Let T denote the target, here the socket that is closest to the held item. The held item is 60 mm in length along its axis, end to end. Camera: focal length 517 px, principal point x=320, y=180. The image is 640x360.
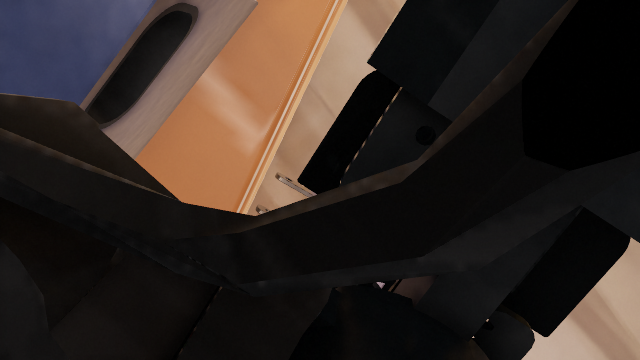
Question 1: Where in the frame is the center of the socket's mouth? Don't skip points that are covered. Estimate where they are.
x=140, y=70

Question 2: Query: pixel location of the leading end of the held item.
x=266, y=190

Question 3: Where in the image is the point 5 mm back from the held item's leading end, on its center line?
x=279, y=198

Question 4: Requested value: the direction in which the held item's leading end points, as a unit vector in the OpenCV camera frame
[-0.85, -0.49, -0.20]

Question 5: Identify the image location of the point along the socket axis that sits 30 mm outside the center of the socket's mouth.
x=215, y=135

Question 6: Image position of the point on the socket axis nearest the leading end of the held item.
x=271, y=184

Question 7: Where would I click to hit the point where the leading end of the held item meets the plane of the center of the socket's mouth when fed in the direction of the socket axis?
x=140, y=81

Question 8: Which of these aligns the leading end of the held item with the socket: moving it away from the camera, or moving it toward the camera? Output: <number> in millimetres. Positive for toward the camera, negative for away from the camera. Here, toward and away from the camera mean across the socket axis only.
+7.3

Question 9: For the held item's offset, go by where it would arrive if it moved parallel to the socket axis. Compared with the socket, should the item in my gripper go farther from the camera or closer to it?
It should go closer to the camera.

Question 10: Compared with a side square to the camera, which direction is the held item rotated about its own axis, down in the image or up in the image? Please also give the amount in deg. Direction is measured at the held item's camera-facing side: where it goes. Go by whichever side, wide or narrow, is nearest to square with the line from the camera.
Down, 11°

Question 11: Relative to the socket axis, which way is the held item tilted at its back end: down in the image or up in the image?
Up

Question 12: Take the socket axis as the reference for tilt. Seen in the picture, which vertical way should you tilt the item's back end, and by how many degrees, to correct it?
Down, 12°

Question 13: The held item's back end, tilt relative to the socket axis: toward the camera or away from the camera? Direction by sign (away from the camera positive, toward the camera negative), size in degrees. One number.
+6

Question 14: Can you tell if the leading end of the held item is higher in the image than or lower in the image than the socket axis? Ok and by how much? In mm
Lower, 2.7 mm

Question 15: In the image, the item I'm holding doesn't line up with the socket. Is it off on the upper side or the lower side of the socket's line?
lower
